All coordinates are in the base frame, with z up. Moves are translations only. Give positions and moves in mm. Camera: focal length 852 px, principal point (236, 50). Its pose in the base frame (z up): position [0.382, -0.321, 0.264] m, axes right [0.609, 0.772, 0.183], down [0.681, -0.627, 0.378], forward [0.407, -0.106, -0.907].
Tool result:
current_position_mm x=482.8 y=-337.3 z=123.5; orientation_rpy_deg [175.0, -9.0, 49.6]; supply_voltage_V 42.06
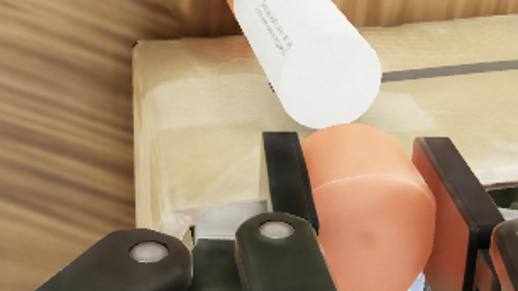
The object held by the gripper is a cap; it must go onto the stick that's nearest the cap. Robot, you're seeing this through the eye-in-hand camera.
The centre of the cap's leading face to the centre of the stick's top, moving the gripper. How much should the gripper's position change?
x=0.5 y=9.2 z=-39.3
